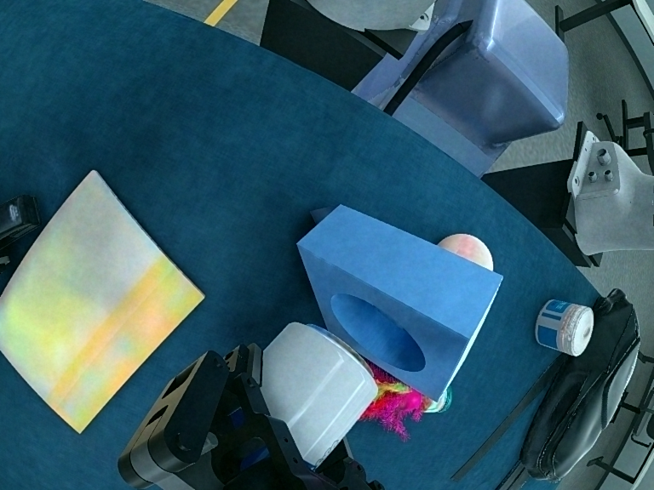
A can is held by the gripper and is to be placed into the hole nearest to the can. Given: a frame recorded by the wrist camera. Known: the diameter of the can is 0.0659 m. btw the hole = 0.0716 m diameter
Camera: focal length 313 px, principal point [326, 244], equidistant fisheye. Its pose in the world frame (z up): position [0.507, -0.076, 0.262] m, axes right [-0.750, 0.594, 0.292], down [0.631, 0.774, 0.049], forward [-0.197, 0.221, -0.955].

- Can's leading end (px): [339, 351]
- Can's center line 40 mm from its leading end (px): [294, 403]
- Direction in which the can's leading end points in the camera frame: [0.63, -0.64, 0.44]
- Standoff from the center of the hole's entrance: 22.5 mm
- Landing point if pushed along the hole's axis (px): [362, 324]
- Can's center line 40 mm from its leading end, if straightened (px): [293, 402]
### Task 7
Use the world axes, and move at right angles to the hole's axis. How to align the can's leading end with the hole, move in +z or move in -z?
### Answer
+z
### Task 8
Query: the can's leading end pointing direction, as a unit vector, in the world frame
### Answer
[-0.96, -0.02, -0.27]
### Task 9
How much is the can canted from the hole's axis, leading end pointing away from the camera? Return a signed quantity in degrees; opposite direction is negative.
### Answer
0
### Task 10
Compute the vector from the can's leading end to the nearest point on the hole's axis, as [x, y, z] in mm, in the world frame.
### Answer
[-1.2, 9.3, 4.6]
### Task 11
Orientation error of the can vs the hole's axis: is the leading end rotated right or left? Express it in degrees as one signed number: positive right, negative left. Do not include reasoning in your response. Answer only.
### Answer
-2
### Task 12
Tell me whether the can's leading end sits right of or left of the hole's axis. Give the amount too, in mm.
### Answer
Left, 10.4 mm
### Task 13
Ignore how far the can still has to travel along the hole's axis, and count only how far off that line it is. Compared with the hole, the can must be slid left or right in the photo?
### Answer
Right
